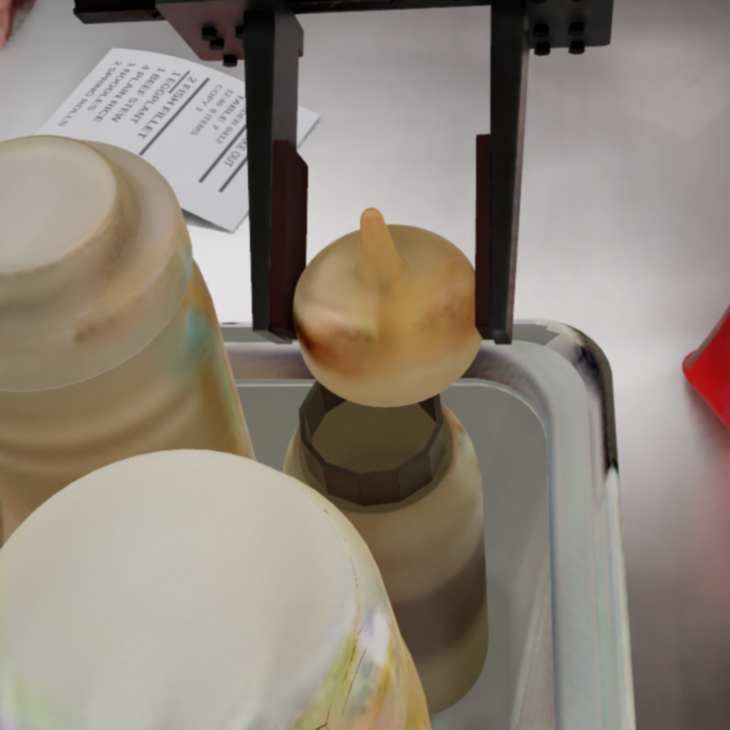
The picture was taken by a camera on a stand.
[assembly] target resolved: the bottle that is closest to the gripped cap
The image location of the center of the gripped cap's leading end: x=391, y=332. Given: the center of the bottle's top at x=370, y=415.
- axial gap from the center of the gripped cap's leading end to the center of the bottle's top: 32.2 mm
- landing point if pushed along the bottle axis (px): x=401, y=412
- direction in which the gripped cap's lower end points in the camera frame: [0.12, 0.57, 0.81]
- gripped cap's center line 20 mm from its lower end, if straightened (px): x=384, y=274

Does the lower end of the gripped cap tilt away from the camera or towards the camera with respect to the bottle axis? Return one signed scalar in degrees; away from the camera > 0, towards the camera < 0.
2

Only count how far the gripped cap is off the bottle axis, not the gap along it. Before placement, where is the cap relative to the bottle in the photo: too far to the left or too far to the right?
It's too far to the right.

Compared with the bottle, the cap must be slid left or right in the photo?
Left
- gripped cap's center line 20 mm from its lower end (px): x=382, y=277
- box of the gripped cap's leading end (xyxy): [300, 260, 483, 409]
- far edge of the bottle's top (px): x=363, y=358

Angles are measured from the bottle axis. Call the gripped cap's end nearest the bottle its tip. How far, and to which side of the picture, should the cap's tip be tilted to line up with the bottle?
2° to the left
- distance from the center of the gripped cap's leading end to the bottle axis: 7.7 mm
